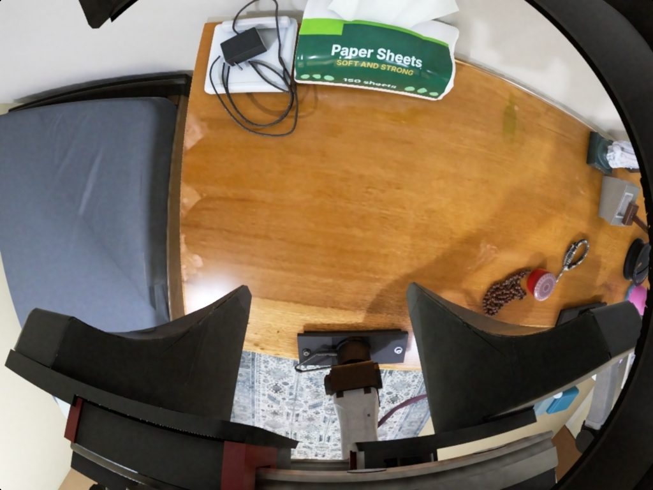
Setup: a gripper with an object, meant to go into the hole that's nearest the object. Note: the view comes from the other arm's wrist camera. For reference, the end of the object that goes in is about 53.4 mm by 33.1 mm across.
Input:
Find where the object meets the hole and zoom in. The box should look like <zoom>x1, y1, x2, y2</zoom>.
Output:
<zoom>553, 160, 653, 260</zoom>
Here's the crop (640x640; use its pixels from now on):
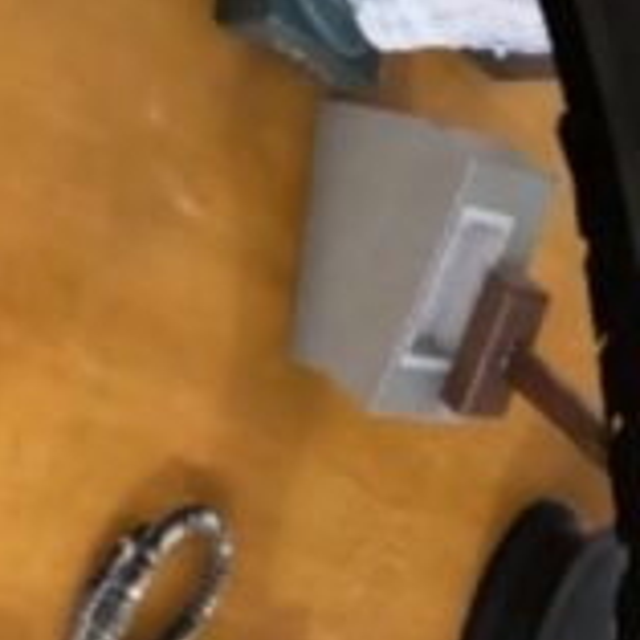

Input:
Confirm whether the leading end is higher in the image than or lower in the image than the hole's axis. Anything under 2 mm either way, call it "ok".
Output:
lower

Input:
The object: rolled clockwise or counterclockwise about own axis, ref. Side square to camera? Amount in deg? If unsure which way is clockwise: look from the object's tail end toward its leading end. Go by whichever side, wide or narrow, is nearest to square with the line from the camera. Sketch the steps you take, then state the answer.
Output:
Across its leading end, its midline runs from (458, 401) to (509, 272)
Square to the camera, that would run from (449, 397) to (518, 277)
So it's rolled about 17° counterclockwise
So: counterclockwise, 17°

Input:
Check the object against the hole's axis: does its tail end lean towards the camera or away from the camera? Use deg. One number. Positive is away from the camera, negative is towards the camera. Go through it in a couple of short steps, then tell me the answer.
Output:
If it were straight, the object would be seen about 62° from end-on
It's seen about 58° from end-on
Its tail end leans 62 - 58 = 4° towards the camera, so its leading end points away from the camera
So: -4
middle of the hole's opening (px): (458, 291)
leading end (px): (484, 337)
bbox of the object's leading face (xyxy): [436, 268, 530, 403]
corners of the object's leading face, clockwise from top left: (486, 268), (530, 276), (480, 403), (436, 398)
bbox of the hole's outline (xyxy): [406, 217, 507, 361]
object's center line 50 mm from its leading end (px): (566, 412)
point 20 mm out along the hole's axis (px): (493, 321)
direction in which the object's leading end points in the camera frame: [0.11, -0.58, 0.81]
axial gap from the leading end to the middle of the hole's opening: 3.5 mm
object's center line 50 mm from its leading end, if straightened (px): (569, 416)
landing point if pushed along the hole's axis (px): (478, 332)
